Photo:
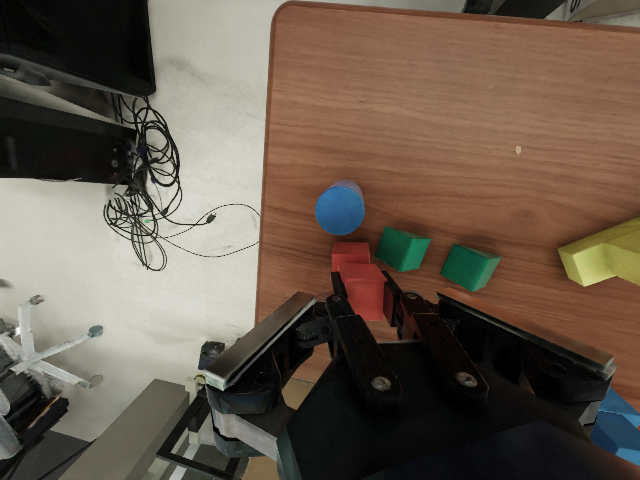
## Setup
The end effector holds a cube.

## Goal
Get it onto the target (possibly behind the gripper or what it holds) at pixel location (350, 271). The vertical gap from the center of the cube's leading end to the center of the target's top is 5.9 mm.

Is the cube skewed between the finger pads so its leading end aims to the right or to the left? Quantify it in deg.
0°
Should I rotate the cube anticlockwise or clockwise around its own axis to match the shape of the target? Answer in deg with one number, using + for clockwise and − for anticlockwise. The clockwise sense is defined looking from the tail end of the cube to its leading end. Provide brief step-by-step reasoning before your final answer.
Across its leading end, its midline runs from [336, 280] to [373, 282]
Matched to the target, that would run from [336, 282] to [373, 281]
So it's rolled about 4° clockwise
So: -4
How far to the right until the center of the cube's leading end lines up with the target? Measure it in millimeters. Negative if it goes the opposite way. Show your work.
Leading end at [355, 281], target at [350, 271]
Gap along the axis ≈ 5.9 mm
Pushed straight on, it lands at [355, 278]
Its miss has a component of 5.1 px to the right
Scale that way ≈ 1.28 px/mm
Offset = 5.1 / 1.28 = 4.0 mm
So: -4.0
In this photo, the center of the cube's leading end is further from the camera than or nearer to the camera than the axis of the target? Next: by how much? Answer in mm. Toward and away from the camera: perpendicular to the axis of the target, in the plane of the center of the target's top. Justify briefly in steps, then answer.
Leading end at [355, 281], target at [350, 271]
Gap along the axis ≈ 5.9 mm
Pushed straight on, it lands at [355, 278]
Its miss has a component of 6.1 px further from the camera
Scale that way ≈ 1.15 px/mm
Offset = 6.1 / 1.15 = 5.3 mm
So: further, 5.3 mm
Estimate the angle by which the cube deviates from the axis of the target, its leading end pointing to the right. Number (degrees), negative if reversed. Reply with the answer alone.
-10
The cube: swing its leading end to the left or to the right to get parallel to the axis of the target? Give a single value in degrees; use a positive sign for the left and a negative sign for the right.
-10
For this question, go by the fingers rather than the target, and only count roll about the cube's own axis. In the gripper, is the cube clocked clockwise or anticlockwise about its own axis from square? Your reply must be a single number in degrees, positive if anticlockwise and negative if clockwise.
-4
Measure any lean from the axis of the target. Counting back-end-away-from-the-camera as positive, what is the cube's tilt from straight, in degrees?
-5 degrees
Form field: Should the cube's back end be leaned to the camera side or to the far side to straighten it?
The back end should be leaned 5° to the far side.
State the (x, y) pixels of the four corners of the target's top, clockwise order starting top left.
[331, 253], [370, 254], [368, 289], [331, 287]
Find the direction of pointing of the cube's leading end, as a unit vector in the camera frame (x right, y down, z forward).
[-0.03, -0.23, 0.97]
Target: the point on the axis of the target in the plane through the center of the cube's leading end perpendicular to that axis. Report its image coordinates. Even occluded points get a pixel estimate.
[350, 275]
